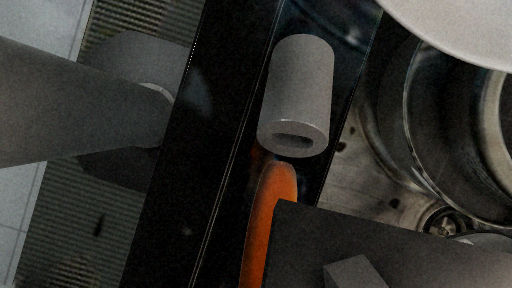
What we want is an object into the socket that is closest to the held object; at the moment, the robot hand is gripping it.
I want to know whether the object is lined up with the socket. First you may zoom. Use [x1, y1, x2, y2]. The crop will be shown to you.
[240, 80, 360, 200]
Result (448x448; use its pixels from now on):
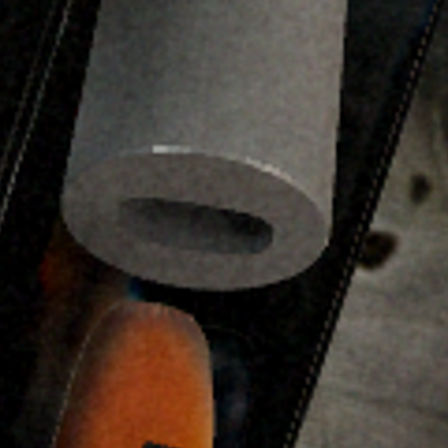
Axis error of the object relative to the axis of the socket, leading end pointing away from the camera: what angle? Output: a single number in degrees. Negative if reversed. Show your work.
If it were straight, the object would be seen about 64° from end-on
It's seen about 67° from end-on
Its back end leans 67 - 64 = 3° away from the camera, so its leading end points toward the camera
Answer: -3
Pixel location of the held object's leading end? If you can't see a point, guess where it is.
(152, 311)
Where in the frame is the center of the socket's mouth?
(192, 227)
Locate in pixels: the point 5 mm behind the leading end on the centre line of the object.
(147, 355)
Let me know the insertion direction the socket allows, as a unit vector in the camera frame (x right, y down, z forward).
[0.17, -0.86, 0.48]
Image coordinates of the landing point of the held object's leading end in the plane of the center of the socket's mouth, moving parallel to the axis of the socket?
(165, 224)
